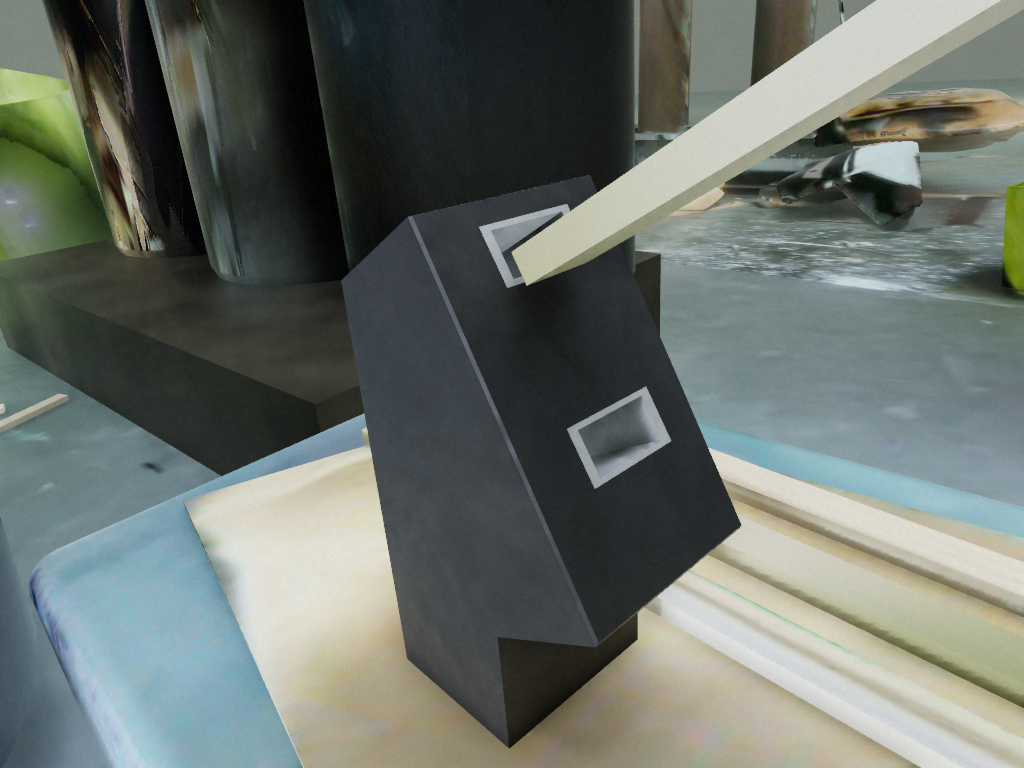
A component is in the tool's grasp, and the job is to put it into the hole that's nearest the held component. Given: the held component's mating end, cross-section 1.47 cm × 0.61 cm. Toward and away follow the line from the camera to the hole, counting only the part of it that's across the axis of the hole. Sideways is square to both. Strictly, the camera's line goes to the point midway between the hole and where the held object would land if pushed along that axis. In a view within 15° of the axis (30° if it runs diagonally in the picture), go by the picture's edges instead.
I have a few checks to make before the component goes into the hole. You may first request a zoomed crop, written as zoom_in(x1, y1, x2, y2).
zoom_in(390, 20, 830, 460)
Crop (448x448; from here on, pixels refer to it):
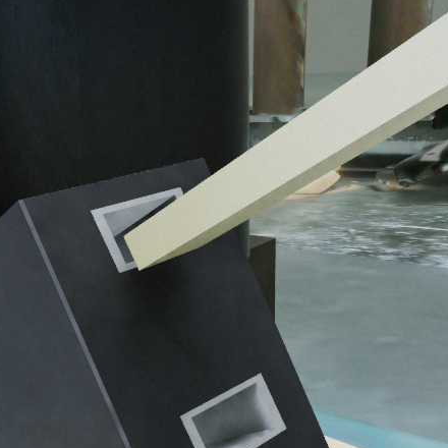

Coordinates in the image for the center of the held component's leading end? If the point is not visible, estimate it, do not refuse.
(161, 242)

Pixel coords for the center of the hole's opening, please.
(151, 227)

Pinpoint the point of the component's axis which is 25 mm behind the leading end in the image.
(267, 176)

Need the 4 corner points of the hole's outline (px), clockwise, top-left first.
(102, 214), (176, 194), (196, 240), (124, 264)

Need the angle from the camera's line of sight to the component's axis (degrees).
44

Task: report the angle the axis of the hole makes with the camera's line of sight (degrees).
44

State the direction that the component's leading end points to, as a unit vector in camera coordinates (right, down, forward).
[-0.55, 0.23, 0.80]

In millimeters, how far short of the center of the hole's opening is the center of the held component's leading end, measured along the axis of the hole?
4 mm

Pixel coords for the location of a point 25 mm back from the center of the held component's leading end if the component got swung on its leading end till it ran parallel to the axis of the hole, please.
(267, 177)

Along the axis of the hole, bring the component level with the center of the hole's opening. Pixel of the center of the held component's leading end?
(148, 251)

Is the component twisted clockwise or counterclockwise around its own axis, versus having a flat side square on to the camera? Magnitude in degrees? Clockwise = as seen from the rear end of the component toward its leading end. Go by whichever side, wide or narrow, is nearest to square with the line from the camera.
9° clockwise

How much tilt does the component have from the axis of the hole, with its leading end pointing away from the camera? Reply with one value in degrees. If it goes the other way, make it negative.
0

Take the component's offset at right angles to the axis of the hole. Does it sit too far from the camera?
No.

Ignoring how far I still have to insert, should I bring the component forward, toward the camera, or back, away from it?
I should bring it back.

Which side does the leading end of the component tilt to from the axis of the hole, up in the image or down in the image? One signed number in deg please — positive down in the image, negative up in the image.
0

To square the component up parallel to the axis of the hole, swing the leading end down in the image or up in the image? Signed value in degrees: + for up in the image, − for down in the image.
0
